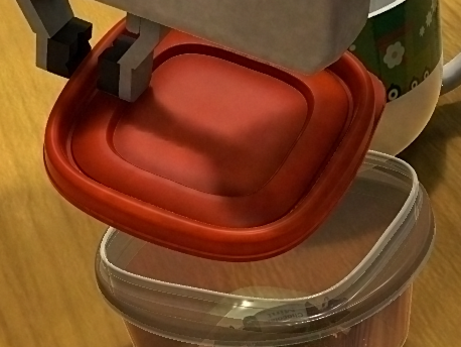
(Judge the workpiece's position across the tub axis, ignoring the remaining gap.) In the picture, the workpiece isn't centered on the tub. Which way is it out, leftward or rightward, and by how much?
Leftward, 11 mm
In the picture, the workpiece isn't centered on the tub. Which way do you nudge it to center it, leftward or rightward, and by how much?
Rightward, 11 mm
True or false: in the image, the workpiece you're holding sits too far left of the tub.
True
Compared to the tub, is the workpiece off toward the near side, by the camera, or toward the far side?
Toward the far side, 21 mm.
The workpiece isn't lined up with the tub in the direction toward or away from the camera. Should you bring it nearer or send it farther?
Nearer
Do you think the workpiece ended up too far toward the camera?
No
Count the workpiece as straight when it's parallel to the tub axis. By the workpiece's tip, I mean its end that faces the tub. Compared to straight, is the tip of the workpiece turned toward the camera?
No
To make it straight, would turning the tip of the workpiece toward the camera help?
Yes
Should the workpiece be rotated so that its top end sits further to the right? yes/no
no
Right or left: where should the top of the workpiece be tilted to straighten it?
left
